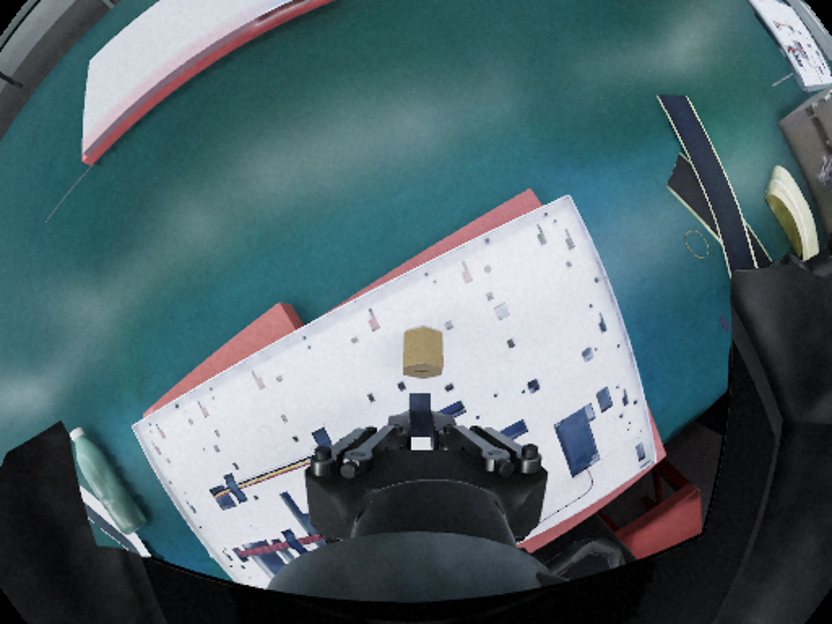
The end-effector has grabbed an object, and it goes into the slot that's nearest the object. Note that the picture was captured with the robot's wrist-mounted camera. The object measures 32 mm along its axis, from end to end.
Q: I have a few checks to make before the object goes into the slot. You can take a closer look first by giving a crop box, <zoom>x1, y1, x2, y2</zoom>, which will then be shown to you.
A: <zoom>340, 300, 510, 470</zoom>
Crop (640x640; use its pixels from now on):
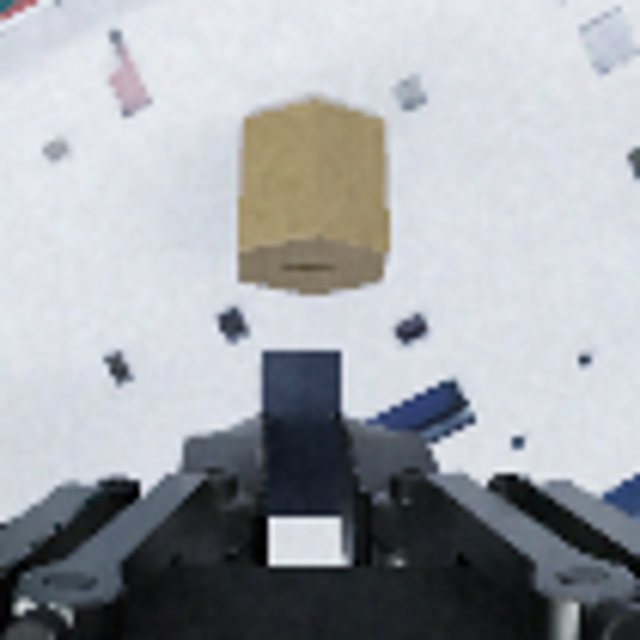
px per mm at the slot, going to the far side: 1.9
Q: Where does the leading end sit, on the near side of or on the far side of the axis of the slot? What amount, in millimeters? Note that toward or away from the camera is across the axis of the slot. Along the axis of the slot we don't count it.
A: Can't tell exactly from this view: somewhere between 13.0 mm to the near side and 1.0 mm to the far side. I'd look again from closer, or from another side.
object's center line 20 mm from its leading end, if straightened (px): (300, 453)
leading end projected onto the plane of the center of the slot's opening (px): (301, 265)
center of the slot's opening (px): (312, 268)
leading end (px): (300, 349)
